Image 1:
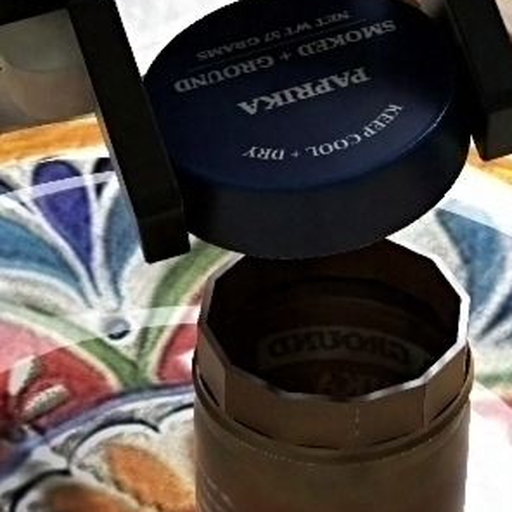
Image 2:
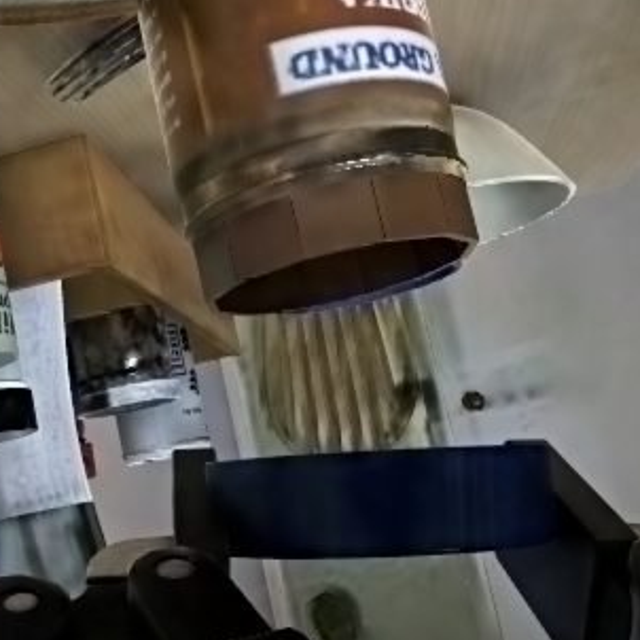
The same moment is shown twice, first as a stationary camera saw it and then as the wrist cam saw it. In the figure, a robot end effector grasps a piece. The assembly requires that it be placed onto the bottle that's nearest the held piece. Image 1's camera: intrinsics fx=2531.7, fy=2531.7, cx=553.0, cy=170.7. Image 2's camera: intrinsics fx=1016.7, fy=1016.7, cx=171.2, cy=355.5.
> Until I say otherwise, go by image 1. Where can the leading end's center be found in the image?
[310, 148]
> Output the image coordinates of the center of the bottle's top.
[334, 309]
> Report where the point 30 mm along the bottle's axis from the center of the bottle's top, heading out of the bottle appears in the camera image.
[339, 165]
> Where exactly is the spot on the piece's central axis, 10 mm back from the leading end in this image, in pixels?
[302, 99]
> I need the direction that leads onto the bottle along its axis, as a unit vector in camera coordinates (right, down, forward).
[-0.08, 0.78, 0.62]
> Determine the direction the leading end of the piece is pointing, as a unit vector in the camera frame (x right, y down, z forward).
[0.07, 0.75, 0.66]
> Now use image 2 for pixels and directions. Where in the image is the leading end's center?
[372, 455]
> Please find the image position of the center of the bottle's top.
[339, 280]
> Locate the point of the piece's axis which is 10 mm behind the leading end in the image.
[377, 522]
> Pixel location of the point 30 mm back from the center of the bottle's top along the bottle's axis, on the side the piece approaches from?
[381, 463]
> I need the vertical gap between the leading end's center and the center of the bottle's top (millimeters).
28
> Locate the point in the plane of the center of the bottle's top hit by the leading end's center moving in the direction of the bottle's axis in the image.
[330, 274]
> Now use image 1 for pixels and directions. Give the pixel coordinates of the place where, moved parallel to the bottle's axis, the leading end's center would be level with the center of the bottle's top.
[307, 284]
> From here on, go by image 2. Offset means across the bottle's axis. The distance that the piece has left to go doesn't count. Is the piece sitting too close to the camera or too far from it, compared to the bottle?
Too close
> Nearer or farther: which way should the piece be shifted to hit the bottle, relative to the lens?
Farther
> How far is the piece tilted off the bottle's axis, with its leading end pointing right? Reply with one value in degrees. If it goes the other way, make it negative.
9
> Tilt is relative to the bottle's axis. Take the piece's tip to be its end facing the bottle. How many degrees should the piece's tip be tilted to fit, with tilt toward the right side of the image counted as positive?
-9°
